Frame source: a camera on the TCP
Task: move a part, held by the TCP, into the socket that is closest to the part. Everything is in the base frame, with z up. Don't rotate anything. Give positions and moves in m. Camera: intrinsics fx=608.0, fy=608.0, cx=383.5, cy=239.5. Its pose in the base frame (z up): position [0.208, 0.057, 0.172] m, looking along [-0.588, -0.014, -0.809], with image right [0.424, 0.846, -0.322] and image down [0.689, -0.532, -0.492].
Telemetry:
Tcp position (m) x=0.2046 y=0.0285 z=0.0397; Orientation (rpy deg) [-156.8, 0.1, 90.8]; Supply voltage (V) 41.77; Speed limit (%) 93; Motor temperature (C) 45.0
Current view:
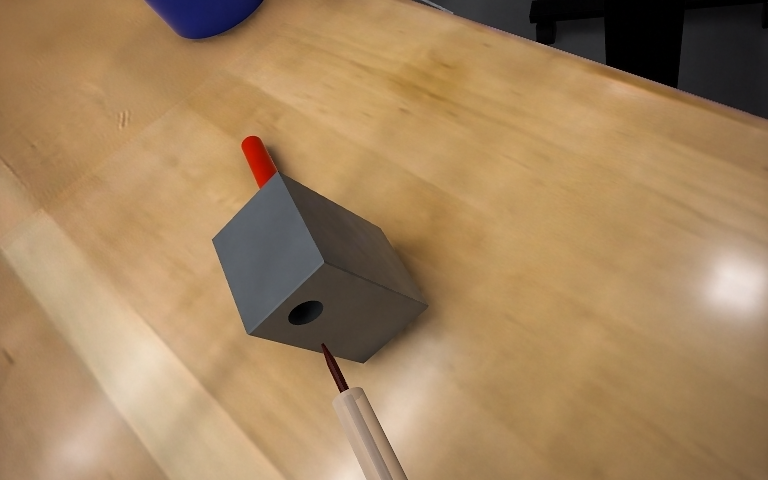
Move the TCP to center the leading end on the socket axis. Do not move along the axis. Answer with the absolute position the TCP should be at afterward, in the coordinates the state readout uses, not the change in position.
x=0.2046 y=0.0283 z=0.0413
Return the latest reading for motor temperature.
45.0 C
